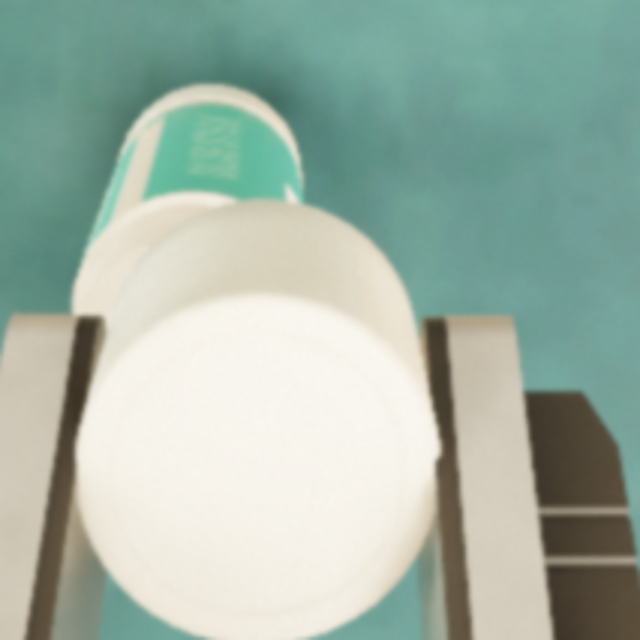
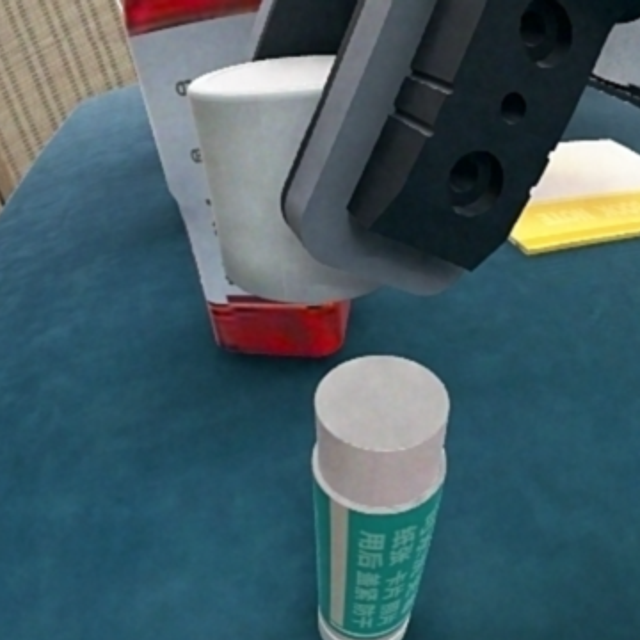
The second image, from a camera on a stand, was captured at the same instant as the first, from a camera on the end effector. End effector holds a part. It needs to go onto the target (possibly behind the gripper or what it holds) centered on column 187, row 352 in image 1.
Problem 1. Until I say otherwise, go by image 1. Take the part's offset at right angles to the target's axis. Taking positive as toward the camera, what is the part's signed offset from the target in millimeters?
+7.8 mm
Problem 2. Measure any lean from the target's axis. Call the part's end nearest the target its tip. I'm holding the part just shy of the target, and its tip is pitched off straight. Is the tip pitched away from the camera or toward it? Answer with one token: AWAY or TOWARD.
TOWARD
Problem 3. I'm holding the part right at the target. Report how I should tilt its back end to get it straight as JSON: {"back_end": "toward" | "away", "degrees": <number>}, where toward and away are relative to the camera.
{"back_end": "toward", "degrees": 2}
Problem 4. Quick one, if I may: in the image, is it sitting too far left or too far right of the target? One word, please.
right
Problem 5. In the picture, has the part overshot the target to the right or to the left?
It has overshot to the right.
